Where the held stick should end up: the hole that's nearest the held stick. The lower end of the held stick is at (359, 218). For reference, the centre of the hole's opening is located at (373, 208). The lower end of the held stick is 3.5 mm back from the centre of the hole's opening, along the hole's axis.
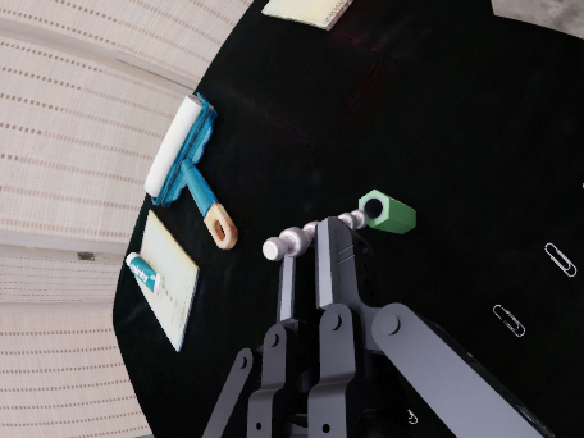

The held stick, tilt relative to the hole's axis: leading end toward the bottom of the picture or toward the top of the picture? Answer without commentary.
Up

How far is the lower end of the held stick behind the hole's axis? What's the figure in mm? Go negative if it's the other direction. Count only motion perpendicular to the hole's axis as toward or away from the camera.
5

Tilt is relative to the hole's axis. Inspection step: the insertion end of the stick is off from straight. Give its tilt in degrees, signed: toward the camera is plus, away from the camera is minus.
-10°
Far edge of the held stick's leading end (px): (350, 216)
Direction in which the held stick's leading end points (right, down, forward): [0.49, -0.16, 0.85]
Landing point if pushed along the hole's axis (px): (362, 219)
